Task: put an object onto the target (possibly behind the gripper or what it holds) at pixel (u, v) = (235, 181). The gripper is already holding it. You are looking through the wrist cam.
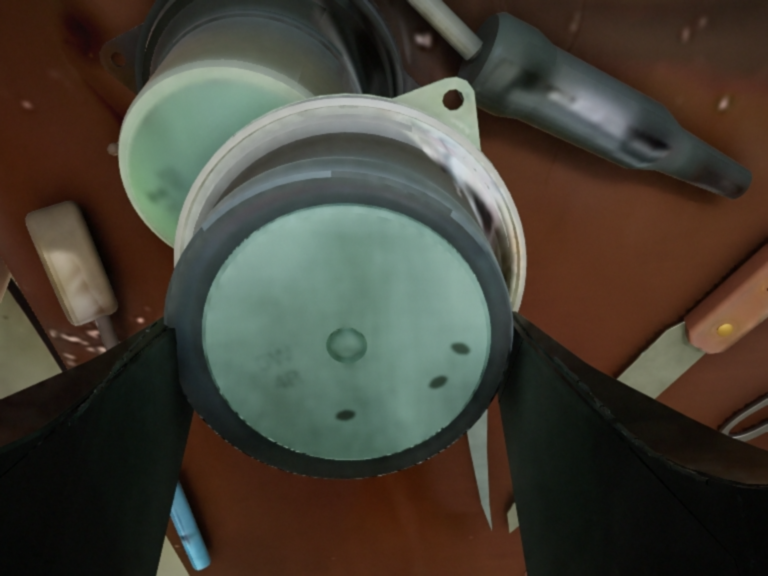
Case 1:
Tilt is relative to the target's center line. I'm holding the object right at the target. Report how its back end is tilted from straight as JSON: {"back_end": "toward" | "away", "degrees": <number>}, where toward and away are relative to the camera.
{"back_end": "toward", "degrees": 13.4}
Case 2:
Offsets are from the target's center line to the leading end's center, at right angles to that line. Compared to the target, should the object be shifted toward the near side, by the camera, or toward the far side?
Toward the near side, 1.8 mm.
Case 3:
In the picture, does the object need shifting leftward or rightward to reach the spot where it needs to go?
It needs shifting leftward.
